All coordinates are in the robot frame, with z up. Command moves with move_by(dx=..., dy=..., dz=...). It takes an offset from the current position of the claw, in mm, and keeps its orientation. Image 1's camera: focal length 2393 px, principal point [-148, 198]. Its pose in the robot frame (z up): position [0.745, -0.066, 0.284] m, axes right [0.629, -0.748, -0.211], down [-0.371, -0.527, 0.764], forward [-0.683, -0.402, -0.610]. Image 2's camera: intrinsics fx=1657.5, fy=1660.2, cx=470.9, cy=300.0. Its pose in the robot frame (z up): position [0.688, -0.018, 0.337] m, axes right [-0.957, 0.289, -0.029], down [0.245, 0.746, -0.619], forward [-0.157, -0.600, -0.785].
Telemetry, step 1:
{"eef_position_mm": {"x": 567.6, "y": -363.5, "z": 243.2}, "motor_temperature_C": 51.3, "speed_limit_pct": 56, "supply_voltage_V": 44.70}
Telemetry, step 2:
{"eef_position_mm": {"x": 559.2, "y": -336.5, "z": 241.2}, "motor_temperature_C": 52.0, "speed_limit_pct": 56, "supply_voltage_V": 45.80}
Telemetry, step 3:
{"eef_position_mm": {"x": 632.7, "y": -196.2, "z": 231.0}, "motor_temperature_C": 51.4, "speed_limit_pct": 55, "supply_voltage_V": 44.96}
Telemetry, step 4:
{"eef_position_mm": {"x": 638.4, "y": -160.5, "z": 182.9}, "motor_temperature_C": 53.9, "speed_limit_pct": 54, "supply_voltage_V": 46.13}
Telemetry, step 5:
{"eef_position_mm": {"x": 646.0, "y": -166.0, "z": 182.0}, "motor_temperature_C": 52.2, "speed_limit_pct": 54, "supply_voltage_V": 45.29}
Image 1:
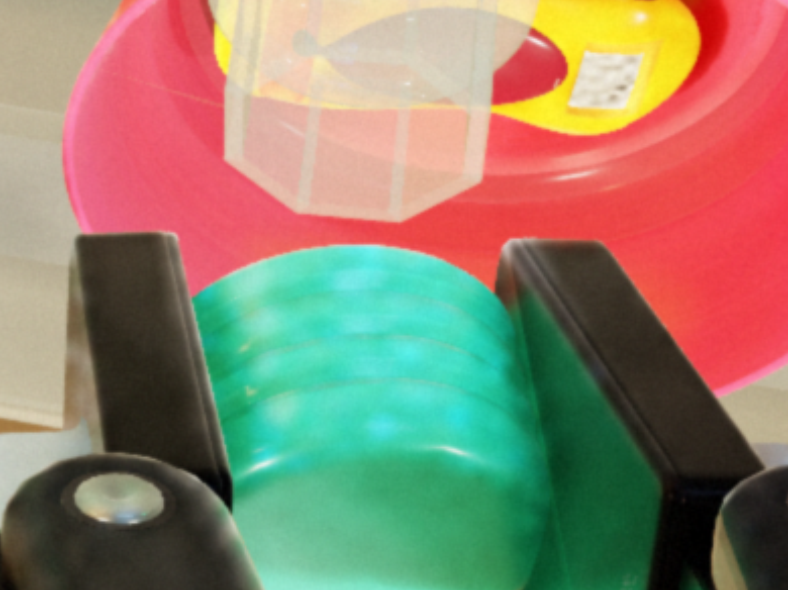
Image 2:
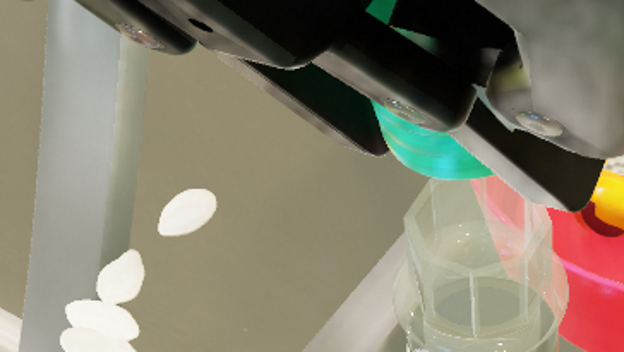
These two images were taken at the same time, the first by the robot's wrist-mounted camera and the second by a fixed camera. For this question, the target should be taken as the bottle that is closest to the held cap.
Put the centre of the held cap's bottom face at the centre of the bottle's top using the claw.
move_by(dx=1.5, dy=1.4, dz=-19.3)
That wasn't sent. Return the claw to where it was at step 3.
move_by(dx=-13.3, dy=-30.2, dz=49.0)
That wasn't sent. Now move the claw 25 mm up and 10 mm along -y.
move_by(dx=0.0, dy=-10.0, dz=25.0)
